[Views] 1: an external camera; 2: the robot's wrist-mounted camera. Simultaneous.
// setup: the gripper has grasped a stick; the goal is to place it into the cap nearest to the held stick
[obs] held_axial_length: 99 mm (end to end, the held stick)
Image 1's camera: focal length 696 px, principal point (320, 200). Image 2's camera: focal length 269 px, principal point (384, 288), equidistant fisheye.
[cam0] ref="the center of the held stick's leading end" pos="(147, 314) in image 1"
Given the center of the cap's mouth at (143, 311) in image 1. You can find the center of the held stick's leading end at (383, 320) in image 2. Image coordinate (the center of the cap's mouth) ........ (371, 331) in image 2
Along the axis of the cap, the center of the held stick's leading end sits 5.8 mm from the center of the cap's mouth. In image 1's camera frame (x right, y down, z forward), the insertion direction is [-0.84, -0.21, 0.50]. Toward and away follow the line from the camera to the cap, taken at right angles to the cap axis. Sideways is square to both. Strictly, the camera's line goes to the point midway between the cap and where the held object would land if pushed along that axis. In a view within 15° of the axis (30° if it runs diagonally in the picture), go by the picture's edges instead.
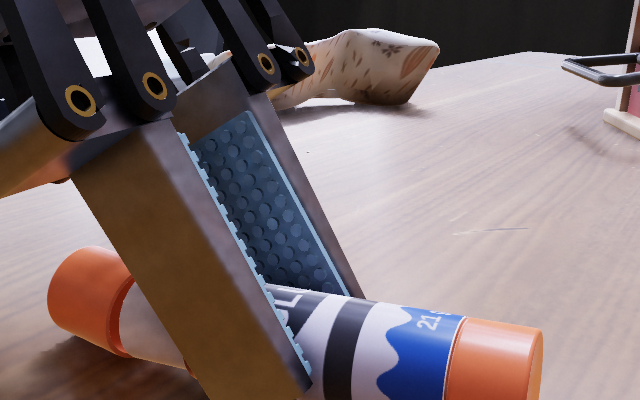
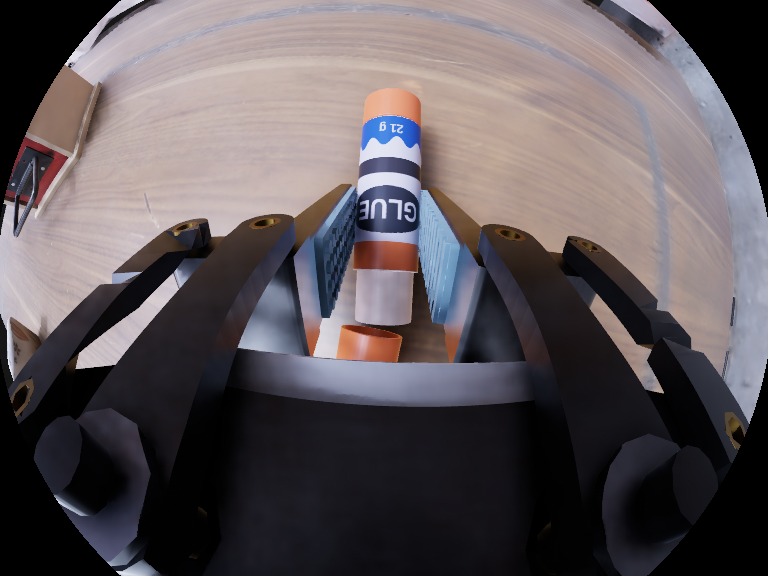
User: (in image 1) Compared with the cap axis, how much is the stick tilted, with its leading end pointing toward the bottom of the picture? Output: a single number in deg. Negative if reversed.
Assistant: 8.5

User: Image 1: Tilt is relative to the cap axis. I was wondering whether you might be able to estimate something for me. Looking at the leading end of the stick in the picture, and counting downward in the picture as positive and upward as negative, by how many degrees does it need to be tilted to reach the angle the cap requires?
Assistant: -8.5°

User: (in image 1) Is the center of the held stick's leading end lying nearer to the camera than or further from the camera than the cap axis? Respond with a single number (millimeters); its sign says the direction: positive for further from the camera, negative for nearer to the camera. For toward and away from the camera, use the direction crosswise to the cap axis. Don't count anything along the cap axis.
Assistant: -5

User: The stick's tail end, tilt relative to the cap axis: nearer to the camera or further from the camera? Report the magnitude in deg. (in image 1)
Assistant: further, 3.7°

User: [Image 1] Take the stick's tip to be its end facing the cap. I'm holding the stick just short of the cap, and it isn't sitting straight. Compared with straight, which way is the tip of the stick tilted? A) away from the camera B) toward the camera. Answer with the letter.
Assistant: B
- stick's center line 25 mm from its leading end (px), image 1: (228, 330)
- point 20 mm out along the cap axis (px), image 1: (198, 334)
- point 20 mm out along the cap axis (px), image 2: (380, 284)
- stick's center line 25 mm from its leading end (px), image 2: (385, 258)
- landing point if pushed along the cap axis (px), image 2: (380, 333)
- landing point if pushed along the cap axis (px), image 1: (132, 308)

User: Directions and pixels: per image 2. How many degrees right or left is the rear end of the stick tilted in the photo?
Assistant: 8.1° left.

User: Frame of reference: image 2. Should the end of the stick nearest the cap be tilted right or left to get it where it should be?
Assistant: left
